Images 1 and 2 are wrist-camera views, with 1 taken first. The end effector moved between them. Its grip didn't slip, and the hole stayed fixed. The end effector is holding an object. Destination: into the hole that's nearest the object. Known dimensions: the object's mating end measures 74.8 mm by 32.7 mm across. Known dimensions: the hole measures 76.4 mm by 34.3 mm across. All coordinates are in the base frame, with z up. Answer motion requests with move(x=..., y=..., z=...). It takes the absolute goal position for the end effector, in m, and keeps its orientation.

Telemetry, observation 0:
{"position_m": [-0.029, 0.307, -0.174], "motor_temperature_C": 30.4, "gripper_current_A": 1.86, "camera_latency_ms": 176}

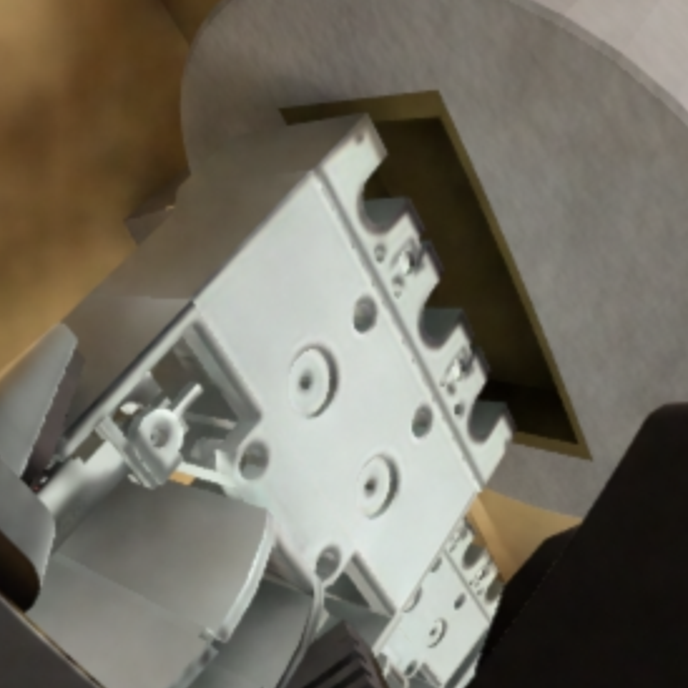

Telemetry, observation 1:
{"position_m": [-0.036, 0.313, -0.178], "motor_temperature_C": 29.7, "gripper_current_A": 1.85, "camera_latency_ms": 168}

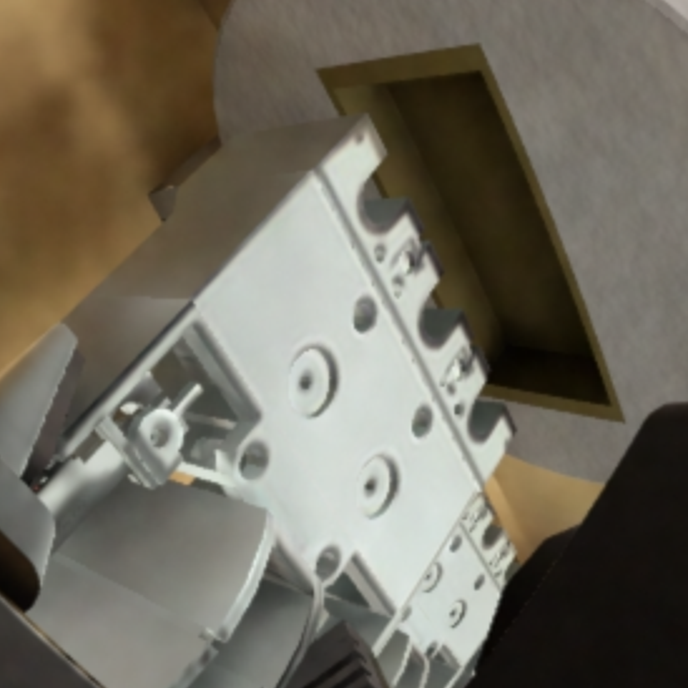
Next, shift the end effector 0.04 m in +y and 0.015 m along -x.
move(x=-0.051, y=0.353, z=-0.178)

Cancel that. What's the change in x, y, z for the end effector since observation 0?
[-0.007, 0.006, -0.004]
